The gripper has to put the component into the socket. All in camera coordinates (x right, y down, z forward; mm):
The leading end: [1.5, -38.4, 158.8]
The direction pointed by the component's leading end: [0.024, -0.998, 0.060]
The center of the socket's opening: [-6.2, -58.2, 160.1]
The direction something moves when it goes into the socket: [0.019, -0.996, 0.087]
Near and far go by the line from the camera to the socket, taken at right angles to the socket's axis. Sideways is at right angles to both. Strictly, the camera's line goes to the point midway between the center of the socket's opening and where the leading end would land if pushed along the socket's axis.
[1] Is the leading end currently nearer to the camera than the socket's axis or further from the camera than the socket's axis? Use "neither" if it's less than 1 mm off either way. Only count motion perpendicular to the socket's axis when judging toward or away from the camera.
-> neither
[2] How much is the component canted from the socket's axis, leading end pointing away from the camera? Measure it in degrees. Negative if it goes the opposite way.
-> -2
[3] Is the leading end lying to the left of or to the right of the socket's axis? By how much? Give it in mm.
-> right, 8 mm
